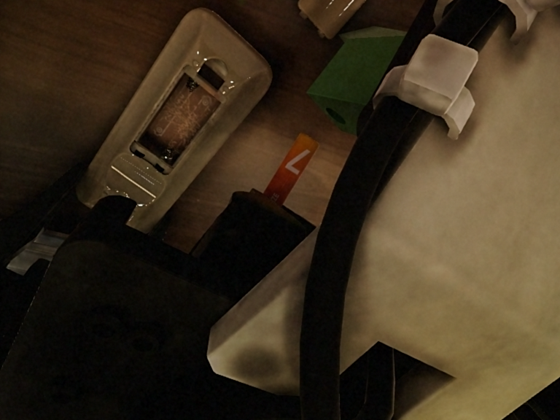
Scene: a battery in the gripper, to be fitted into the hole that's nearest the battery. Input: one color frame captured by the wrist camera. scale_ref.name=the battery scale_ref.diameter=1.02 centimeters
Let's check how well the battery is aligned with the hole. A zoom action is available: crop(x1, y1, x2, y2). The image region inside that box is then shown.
crop(240, 70, 390, 220)
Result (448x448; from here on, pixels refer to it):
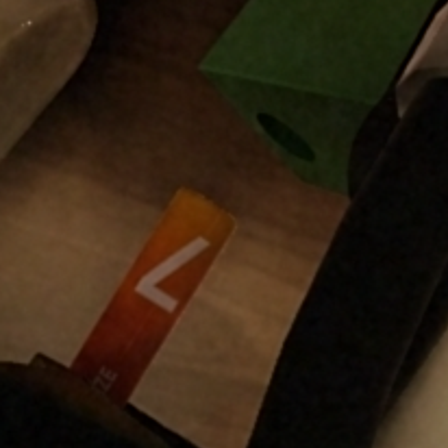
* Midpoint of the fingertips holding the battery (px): [66, 421]
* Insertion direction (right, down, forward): [0.62, -0.78, -0.05]
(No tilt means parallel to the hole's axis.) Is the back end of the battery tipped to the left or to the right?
right
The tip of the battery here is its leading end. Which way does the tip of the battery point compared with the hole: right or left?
Left
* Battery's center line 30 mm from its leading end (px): [102, 377]
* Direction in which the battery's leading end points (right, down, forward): [0.53, -0.84, -0.12]
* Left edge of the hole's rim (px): [257, 114]
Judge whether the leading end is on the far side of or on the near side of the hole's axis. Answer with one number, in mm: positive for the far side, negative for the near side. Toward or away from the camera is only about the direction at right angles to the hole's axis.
-1.7
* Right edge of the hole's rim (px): [314, 160]
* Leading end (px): [210, 204]
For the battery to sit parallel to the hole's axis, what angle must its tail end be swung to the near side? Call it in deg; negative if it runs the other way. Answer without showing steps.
4
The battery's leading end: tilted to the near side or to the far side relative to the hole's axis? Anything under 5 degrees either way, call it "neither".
neither
